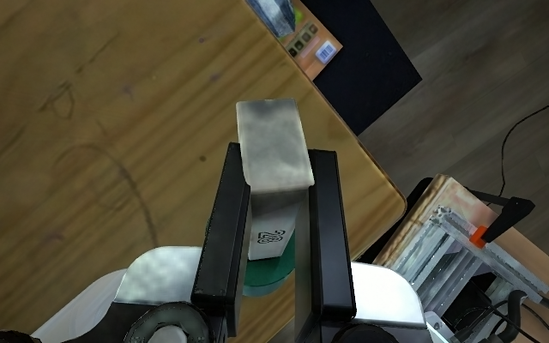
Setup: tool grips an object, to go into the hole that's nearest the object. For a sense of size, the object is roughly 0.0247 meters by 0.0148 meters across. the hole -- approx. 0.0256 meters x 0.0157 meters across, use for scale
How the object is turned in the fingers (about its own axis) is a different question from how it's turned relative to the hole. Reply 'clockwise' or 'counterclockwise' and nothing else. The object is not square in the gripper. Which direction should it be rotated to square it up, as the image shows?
clockwise

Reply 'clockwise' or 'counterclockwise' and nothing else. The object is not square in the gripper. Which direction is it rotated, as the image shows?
counterclockwise

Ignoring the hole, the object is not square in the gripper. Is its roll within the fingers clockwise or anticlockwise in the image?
Anticlockwise

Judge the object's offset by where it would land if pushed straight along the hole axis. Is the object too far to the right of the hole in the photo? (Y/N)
Y

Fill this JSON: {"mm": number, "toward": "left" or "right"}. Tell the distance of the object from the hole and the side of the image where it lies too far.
{"mm": 3, "toward": "right"}
